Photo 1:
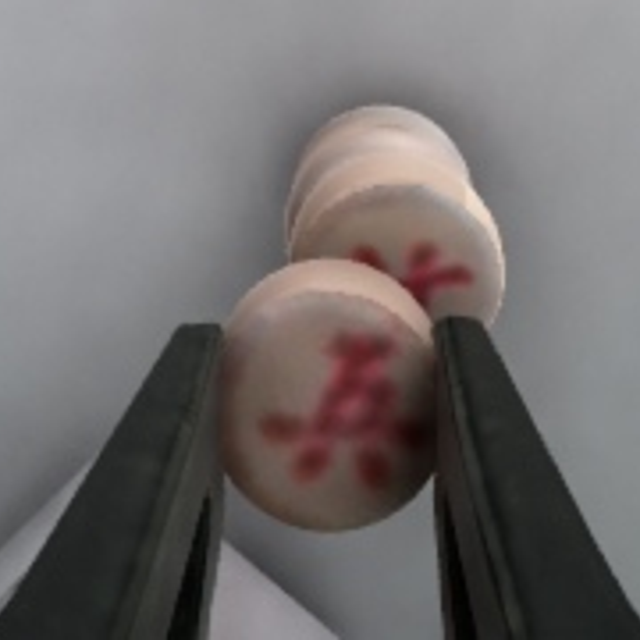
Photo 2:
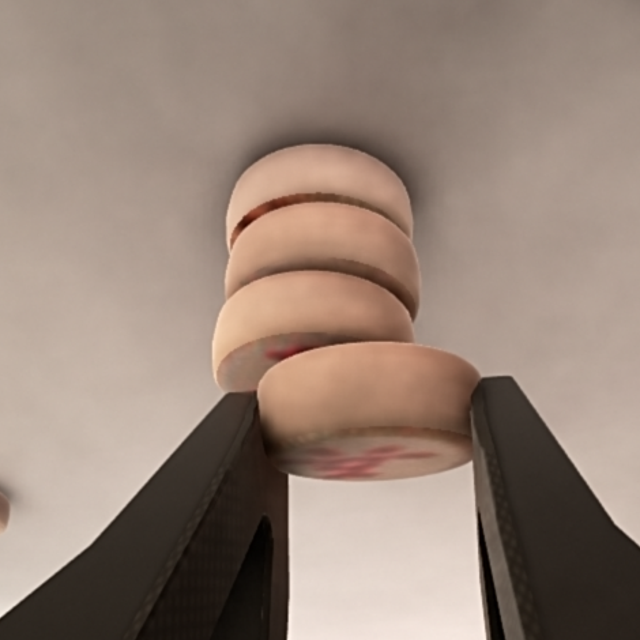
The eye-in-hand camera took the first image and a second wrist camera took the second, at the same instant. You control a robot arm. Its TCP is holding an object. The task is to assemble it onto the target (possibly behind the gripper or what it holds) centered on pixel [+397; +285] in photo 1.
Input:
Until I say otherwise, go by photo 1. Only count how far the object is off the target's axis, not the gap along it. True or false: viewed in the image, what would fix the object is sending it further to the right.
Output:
True

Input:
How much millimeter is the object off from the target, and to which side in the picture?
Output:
8.6 mm to the left

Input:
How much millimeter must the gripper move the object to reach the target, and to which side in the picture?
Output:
8.6 mm to the right

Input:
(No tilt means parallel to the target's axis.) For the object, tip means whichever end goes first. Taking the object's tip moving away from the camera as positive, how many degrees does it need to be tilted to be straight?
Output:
-10°

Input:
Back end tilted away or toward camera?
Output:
toward

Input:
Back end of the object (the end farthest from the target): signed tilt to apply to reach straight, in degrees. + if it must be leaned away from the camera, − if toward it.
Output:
10°

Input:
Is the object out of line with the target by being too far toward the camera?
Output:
No

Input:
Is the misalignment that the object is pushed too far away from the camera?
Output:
Yes

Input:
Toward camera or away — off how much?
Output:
7.7 mm away from the camera.
